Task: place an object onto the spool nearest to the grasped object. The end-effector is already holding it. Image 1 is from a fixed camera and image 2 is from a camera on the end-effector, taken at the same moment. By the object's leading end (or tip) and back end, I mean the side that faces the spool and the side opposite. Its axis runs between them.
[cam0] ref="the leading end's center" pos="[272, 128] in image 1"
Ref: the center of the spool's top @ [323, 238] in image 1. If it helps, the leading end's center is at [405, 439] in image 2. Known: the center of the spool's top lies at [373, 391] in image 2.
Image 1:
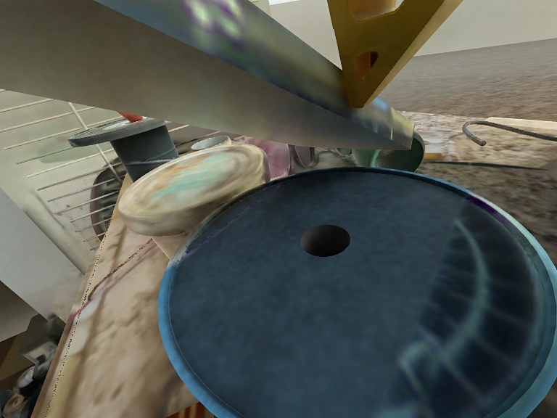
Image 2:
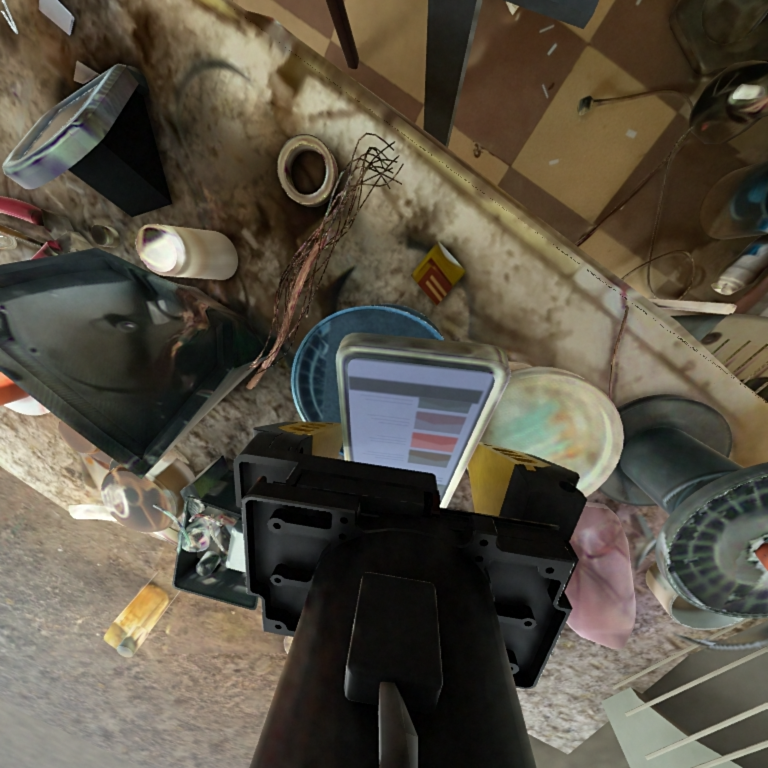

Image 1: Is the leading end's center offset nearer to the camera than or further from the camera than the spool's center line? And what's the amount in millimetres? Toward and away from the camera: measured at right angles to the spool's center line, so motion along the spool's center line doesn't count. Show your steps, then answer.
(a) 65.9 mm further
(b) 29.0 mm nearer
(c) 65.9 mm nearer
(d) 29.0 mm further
Image 1: leading end at [272, 128], spool at [323, 238]
Image 2: leading end at [405, 439], spool at [373, 391]
Let g be the gap along the axis, d the offset away from image 1's camera, and s the offset to the right in image 1
s ≈ -13.1 mm
In image 1 it looks 48.8 mm out along the axis: 0.77 g + 0.64 d + 0.05 s = 48.8
In image 2 it looks 31.1 mm across the axis (right is positive): 0.8 d - 0.6 s = 31.1
Solving: g = 40.1 mm, d = 29.0 mm
Answer: d
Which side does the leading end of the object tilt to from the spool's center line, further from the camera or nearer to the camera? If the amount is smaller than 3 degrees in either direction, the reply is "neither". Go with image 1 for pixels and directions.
Nearer
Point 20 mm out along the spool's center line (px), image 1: [318, 196]
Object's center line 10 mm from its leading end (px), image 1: [274, 103]
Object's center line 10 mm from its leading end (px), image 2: [403, 452]
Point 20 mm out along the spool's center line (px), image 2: [369, 401]
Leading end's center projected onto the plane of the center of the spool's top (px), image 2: [407, 412]
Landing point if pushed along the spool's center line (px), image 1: [288, 207]
